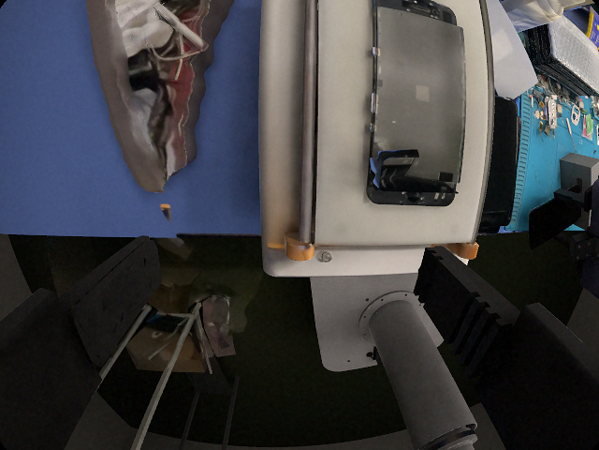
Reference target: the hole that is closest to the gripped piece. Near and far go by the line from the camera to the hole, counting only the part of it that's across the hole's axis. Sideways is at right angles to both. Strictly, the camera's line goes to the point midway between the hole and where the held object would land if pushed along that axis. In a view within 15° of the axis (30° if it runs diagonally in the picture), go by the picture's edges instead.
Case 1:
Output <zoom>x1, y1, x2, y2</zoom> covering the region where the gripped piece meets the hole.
<zoom>499, 140, 599, 240</zoom>
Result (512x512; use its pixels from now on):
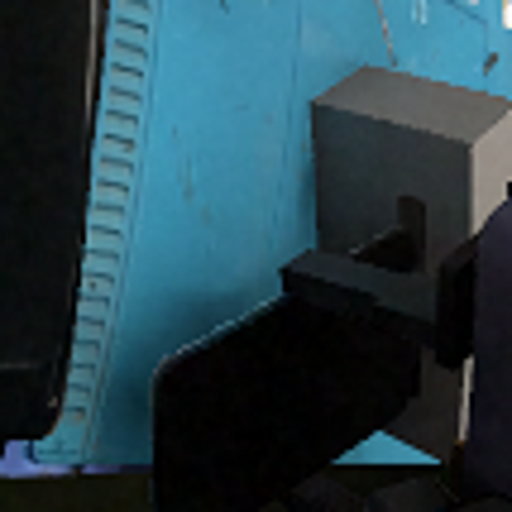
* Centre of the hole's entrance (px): [410, 298]
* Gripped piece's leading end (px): [409, 316]
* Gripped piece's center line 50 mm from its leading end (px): [321, 373]
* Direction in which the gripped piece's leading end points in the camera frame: [0.91, -0.35, -0.22]
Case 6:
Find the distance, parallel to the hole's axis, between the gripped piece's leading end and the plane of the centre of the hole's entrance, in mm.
Hard to tell from this far: probably 0 to 17 mm. A closer look would help.
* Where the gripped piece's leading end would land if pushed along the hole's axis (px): [411, 314]
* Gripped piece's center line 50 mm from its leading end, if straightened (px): [334, 381]
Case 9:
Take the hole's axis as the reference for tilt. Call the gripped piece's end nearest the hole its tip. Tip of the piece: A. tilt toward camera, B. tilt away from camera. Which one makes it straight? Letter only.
B
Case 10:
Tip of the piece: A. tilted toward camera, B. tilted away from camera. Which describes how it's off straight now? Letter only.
A
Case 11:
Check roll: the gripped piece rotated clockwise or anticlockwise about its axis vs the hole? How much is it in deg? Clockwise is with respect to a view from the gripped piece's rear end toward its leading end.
Anticlockwise, 1°
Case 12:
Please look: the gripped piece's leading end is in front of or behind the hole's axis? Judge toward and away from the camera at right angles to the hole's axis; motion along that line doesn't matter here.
Behind
